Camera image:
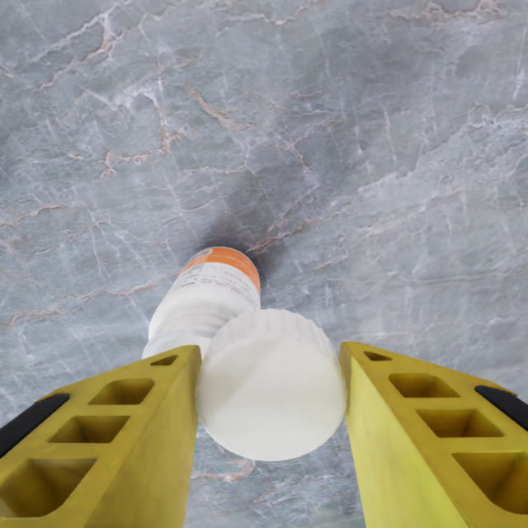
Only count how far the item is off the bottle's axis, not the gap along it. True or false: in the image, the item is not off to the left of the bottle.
True

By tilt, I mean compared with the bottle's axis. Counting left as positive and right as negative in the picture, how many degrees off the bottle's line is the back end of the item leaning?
2°

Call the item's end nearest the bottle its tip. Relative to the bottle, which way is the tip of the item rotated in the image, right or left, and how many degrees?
Right, 2 degrees

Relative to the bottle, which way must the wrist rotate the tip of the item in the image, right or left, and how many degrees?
Left, 2 degrees

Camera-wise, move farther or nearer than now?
Farther

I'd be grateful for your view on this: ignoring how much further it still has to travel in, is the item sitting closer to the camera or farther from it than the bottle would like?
closer

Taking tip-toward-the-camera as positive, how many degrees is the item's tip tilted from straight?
-3 degrees

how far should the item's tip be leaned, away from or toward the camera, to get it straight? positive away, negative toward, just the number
-3°

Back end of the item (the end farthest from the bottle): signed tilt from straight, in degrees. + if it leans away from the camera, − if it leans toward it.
-3°
